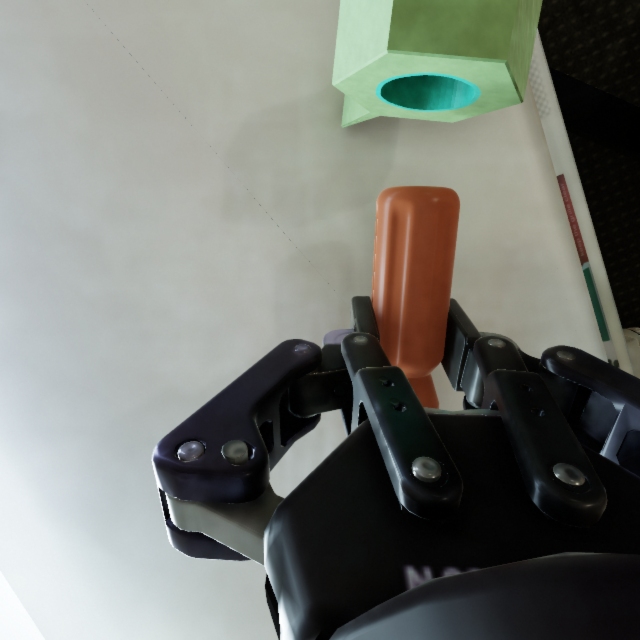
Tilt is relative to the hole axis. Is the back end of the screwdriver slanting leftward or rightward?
It slants rightward.
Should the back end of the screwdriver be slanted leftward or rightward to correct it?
It should be slanted leftward.
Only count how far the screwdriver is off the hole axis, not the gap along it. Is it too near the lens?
No
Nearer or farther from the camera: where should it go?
nearer
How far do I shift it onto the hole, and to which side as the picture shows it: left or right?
1.9 mm to the left
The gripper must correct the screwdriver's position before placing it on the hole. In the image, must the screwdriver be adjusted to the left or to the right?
To the left
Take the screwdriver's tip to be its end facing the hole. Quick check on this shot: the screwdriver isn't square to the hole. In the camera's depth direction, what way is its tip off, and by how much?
Toward the camera, 3°
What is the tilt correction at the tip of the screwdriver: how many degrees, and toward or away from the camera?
3° away from the camera
